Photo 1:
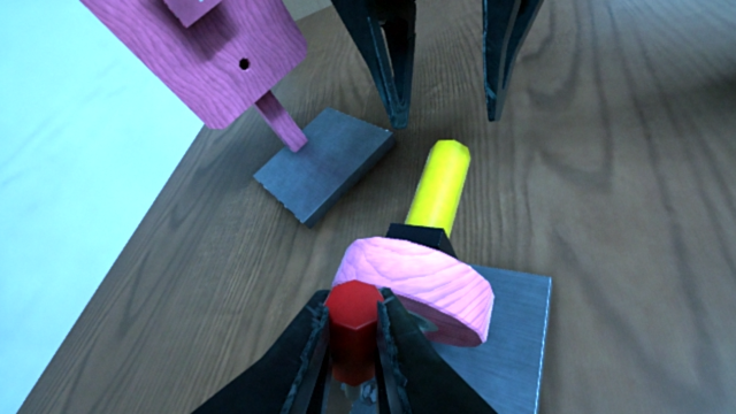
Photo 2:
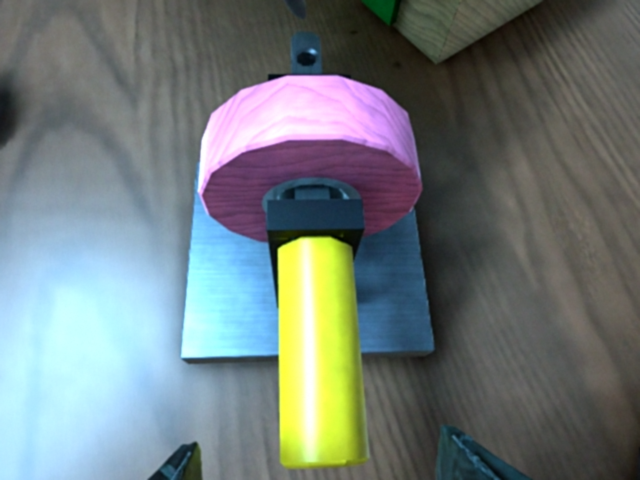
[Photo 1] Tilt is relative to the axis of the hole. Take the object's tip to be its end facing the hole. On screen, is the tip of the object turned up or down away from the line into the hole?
down
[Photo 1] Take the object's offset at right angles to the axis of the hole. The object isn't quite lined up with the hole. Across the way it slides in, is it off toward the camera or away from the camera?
toward
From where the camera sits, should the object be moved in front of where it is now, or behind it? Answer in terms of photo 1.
behind
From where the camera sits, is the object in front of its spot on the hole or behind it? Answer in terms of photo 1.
in front
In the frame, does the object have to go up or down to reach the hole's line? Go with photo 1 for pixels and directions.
It has to go up in the frame.
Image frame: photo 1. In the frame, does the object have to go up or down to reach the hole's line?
It has to go up in the frame.
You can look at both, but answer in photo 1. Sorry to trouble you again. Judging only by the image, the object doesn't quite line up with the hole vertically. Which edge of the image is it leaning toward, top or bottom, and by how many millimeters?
Bottom, 4.1 mm
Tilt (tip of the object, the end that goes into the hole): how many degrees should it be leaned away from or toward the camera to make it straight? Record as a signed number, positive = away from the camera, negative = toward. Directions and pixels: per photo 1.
-20°
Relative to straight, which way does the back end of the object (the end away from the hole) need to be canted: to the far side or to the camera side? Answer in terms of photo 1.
Far side
